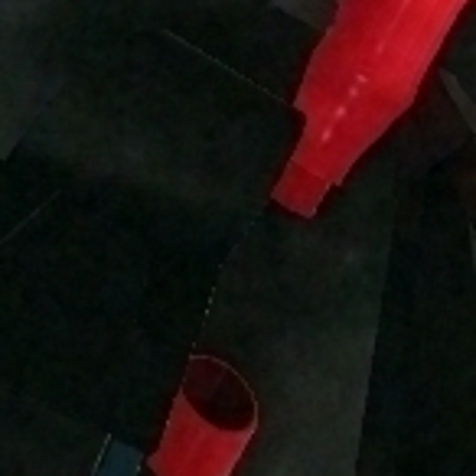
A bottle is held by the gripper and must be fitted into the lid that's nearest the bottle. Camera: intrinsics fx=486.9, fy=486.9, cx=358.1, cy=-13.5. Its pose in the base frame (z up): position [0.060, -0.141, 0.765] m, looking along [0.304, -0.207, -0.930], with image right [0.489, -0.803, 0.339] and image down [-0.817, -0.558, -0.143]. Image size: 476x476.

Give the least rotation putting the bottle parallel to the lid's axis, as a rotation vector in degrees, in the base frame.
[0, -1, 0]
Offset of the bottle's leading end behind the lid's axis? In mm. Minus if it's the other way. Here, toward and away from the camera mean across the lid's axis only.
+2.9
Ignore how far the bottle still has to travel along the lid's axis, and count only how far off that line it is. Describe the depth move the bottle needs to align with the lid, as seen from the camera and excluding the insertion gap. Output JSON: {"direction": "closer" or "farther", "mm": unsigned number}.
{"direction": "closer", "mm": 2.9}
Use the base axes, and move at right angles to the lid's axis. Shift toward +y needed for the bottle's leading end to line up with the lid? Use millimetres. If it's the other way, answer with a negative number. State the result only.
-7.8
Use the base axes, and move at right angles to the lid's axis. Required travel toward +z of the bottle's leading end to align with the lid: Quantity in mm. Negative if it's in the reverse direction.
+5.9
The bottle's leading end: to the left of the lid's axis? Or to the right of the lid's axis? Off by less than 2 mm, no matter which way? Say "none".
left
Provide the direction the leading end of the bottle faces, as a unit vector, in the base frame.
[-0.99, -0.01, -0.11]
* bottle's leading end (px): (284, 197)
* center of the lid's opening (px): (217, 391)
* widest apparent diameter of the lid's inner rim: 86 px
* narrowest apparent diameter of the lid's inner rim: 52 px
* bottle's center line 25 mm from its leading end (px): (341, 102)
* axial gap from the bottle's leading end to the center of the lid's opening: 38.1 mm
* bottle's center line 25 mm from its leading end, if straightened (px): (342, 103)
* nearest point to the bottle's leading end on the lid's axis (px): (317, 223)
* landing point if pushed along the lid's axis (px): (187, 357)
